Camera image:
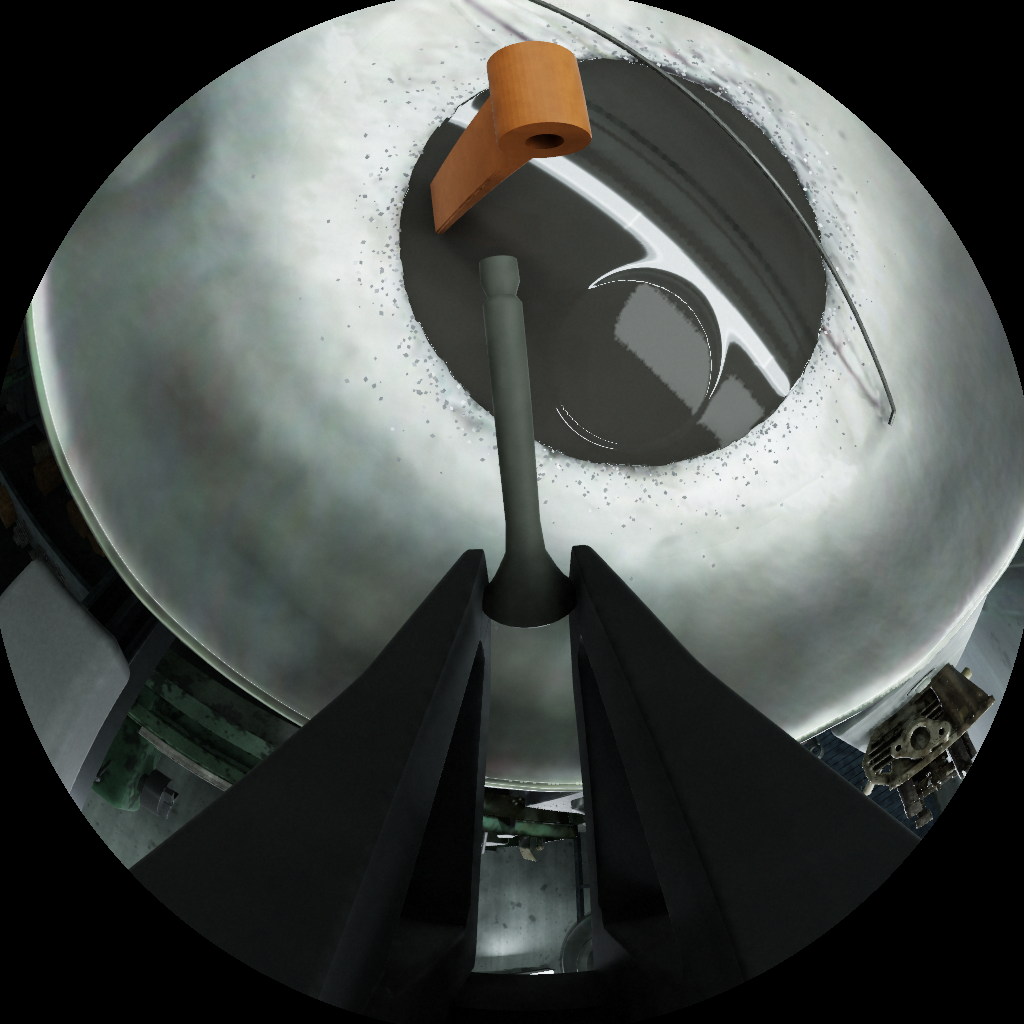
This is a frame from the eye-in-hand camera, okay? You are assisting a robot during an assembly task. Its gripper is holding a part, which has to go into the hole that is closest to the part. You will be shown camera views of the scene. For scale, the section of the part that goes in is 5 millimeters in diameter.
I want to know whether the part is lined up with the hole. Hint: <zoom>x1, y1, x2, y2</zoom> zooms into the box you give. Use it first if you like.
<zoom>250, 0, 820, 570</zoom>
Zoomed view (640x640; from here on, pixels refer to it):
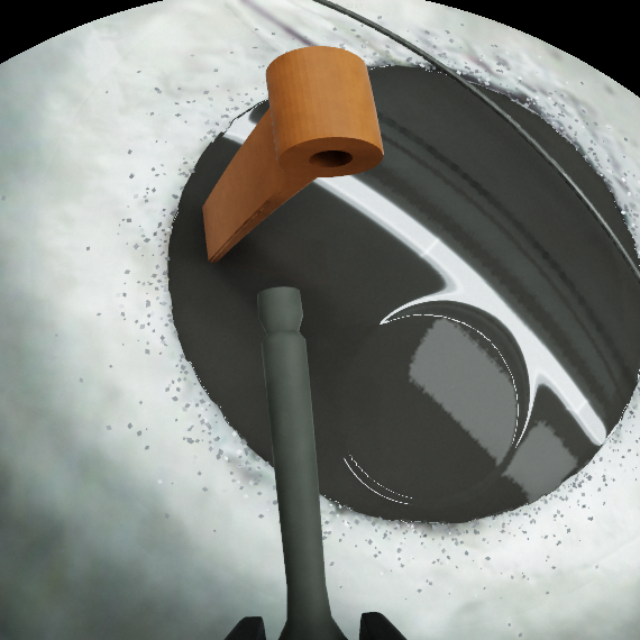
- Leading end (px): x=278, y=293
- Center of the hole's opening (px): x=330, y=159
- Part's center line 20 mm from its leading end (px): x=294, y=460
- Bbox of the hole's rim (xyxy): [308, 150, 352, 167]
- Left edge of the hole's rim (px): x=308, y=160
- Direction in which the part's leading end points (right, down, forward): [-0.09, -0.92, -0.38]
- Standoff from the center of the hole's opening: 22.2 mm
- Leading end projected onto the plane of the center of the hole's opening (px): x=259, y=134
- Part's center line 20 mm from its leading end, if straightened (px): x=296, y=455

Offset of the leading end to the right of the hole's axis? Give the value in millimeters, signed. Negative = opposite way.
-8.3

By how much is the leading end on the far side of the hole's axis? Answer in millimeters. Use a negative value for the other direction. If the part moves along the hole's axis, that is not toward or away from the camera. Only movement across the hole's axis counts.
-9.8

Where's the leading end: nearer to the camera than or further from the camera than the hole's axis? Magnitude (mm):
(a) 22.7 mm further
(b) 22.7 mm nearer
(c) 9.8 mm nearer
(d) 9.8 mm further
c

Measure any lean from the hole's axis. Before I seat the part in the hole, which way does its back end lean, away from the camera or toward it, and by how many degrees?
Toward the camera, by 8.7 degrees.

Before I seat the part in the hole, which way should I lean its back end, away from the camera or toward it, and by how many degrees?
Away from the camera, by 8.7 degrees.
